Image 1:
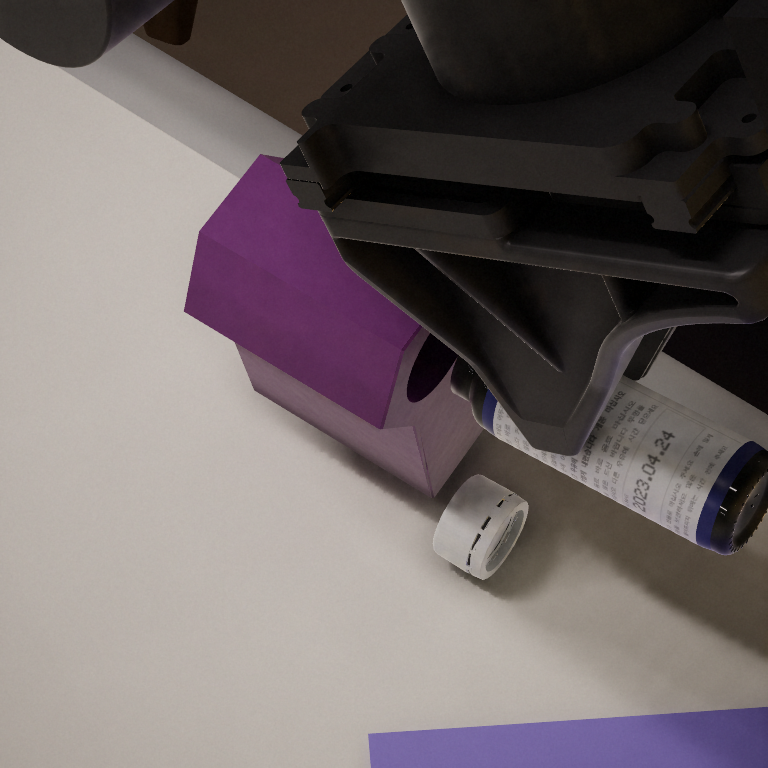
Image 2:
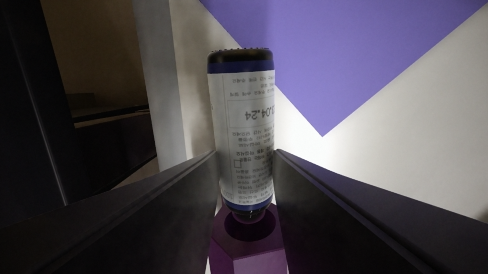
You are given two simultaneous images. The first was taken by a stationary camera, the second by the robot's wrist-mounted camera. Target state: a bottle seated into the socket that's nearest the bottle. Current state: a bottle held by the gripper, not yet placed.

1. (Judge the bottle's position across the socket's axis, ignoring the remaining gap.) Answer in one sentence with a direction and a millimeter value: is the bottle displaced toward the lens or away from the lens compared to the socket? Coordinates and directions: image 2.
It is displaced 2 mm toward the lens.
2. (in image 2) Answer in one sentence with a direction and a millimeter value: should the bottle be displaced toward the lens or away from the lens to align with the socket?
It should be displaced 2 mm away from the lens.
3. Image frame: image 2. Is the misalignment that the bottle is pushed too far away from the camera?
No
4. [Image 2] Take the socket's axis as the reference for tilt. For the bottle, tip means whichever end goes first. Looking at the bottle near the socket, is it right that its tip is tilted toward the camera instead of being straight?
No
